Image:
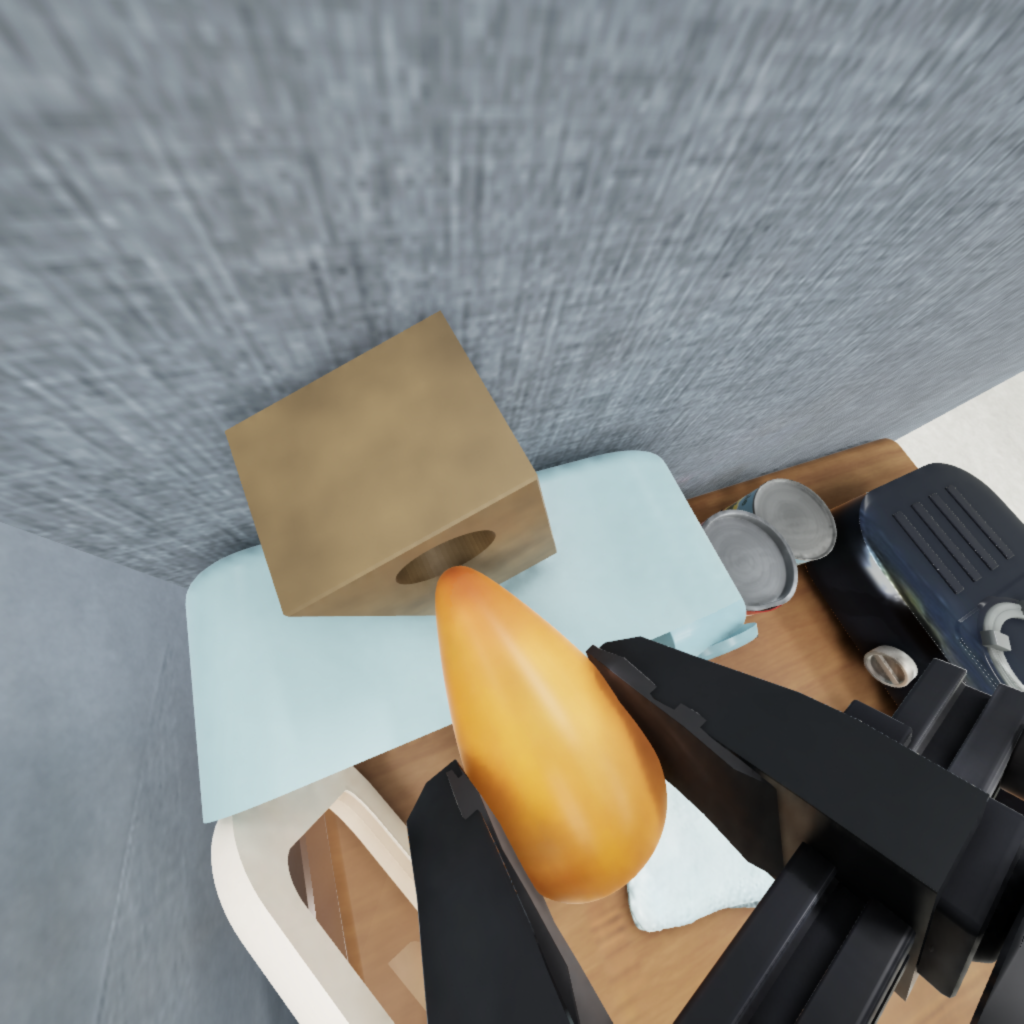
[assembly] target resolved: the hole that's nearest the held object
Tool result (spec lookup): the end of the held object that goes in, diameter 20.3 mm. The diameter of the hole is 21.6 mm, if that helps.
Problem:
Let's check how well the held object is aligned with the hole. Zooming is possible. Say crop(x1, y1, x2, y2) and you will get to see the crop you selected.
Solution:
crop(150, 454, 720, 1024)
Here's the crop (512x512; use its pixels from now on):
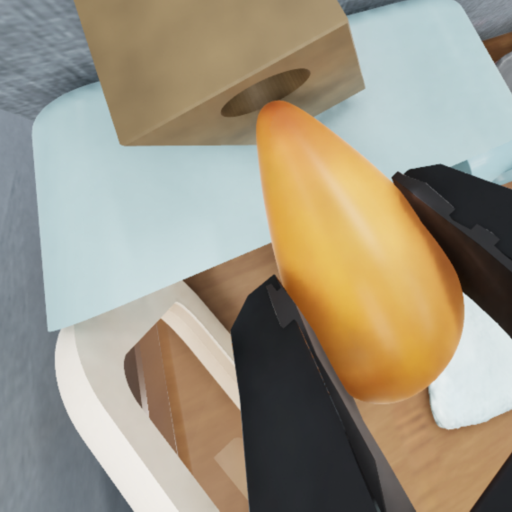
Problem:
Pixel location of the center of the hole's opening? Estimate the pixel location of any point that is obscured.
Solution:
(267, 93)
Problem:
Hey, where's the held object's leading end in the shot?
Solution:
(267, 103)
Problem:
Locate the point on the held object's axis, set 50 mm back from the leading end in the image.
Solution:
(393, 319)
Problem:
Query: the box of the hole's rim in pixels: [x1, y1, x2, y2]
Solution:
[220, 68, 310, 117]
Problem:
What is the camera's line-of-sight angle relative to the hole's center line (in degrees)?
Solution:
74.9°
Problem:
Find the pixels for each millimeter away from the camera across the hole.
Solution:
1.2
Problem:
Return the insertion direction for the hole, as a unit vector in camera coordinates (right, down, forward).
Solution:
[-0.46, -0.84, 0.29]
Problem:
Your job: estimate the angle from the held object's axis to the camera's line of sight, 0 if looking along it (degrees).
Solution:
75.9°
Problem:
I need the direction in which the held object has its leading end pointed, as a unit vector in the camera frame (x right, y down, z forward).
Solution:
[-0.53, -0.80, 0.28]
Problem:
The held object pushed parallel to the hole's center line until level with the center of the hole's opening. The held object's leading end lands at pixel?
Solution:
(265, 99)
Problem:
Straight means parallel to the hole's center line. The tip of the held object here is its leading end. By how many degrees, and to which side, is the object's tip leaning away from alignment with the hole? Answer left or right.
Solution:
4.9 degrees, left
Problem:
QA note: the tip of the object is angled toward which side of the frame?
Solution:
Left
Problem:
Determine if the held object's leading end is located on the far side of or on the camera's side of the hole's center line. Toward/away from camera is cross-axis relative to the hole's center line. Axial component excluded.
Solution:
far side
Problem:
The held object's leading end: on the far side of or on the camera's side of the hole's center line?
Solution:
far side
